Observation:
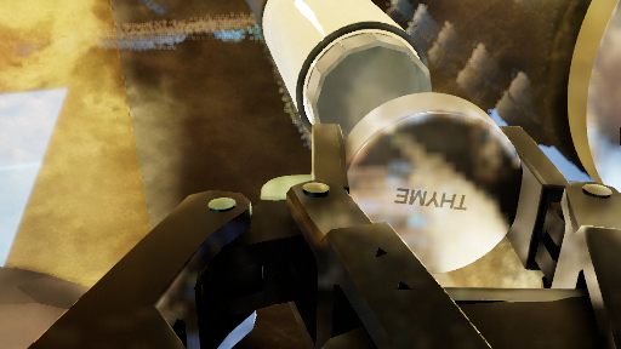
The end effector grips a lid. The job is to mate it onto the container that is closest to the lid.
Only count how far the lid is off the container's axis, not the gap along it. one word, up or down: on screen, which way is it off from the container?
down

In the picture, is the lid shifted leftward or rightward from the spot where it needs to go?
It's shifted rightward.

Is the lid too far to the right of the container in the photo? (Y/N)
Y

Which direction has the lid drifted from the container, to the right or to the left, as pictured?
It has drifted to the right.

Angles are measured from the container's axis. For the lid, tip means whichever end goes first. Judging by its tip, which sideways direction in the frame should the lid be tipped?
Left

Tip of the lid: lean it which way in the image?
Left

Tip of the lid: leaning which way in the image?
Right

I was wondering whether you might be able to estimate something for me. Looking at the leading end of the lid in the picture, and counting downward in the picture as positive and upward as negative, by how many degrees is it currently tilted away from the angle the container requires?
+4°

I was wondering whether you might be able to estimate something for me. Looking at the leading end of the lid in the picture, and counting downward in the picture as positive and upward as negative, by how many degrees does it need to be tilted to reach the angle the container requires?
-4°
